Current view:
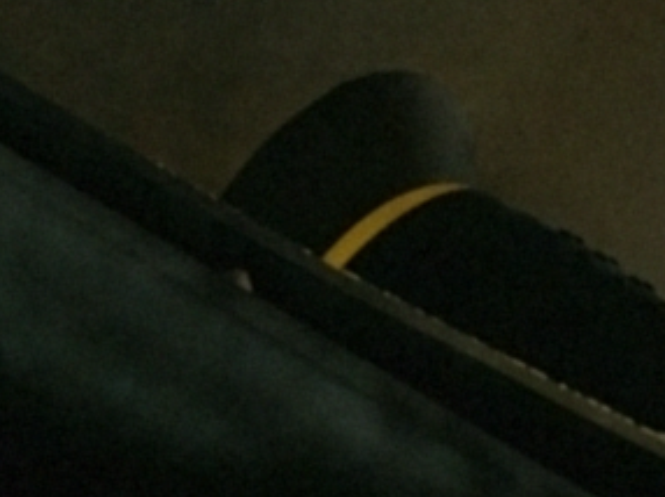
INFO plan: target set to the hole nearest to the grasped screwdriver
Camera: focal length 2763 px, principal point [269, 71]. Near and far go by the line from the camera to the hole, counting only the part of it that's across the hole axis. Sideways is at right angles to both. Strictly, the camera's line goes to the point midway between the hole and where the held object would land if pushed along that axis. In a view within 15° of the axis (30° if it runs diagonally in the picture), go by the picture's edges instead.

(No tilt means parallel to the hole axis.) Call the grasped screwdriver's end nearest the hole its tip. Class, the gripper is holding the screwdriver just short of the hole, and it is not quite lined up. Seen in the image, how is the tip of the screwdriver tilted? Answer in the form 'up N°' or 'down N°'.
up 7°
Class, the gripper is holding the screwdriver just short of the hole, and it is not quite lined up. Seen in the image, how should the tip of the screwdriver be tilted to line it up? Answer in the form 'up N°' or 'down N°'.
down 7°
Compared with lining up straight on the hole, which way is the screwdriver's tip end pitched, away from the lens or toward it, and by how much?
Toward the lens, 10°
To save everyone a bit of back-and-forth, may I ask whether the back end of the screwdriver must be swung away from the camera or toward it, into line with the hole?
Toward
